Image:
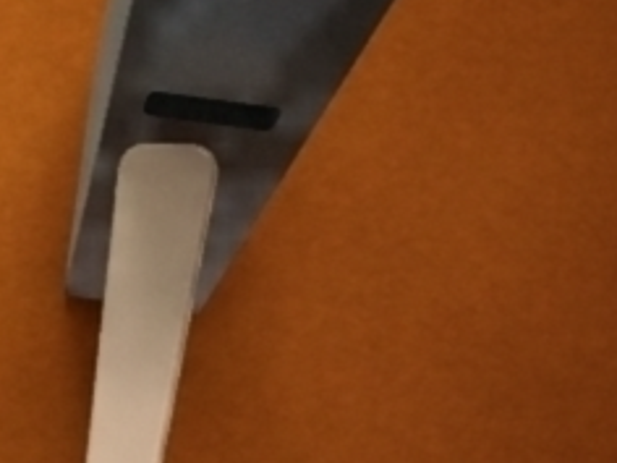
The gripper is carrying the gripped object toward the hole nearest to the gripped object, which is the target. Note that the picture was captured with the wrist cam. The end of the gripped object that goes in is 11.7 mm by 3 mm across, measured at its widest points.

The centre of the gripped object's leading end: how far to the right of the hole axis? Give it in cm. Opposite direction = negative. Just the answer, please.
-0.41

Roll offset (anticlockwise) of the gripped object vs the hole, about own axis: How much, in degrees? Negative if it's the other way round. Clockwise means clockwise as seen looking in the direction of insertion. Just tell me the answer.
17

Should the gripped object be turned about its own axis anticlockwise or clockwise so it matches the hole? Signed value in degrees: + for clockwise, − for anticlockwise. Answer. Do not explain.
17

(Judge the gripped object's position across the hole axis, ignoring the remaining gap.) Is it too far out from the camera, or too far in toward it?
Too far in toward the camera, 2.1 mm.

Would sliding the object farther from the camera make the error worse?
No

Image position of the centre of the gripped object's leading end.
(171, 147)

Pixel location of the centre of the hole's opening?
(211, 111)

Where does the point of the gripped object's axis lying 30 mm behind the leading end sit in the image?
(134, 392)

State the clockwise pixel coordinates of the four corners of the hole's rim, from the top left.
(148, 90), (284, 108), (271, 131), (141, 114)

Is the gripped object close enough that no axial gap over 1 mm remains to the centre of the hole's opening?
No

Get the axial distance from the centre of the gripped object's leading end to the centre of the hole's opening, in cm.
0.56 cm

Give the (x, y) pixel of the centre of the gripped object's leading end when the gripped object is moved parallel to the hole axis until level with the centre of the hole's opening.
(177, 101)

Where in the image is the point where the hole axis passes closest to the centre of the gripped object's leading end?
(205, 156)

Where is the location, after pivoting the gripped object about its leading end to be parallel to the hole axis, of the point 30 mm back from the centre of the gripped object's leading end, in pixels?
(137, 394)

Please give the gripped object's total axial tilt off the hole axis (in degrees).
2°
